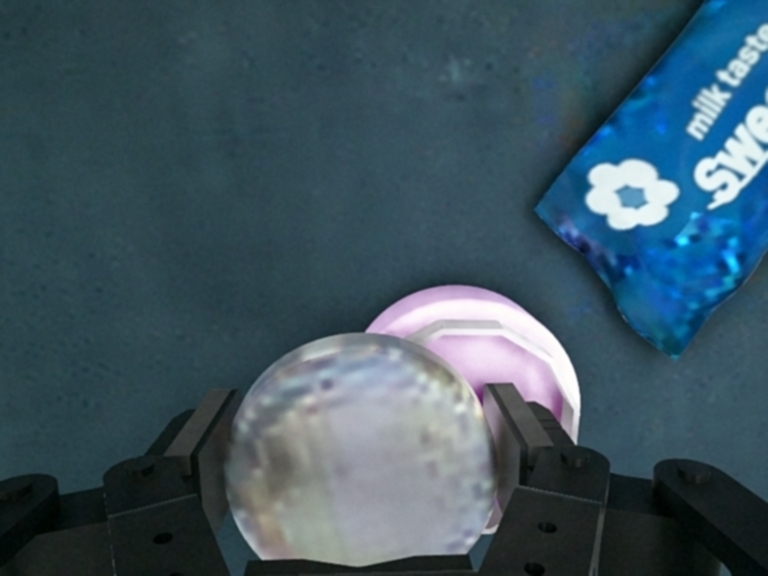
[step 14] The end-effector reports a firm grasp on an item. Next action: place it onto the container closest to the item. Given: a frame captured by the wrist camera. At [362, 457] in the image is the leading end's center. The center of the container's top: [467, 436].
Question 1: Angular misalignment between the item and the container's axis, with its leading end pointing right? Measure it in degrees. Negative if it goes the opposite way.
0
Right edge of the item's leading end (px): [491, 435]
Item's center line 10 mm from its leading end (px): [361, 480]
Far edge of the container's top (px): [482, 535]
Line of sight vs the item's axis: 29°
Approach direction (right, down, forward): [-0.03, -0.22, 0.98]
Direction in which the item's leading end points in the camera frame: [-0.03, -0.23, 0.97]
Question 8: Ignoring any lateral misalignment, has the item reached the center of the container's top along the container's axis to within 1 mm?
No
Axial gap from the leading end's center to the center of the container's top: 4.0 mm
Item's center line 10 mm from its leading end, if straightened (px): [361, 480]
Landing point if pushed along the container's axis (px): [362, 448]
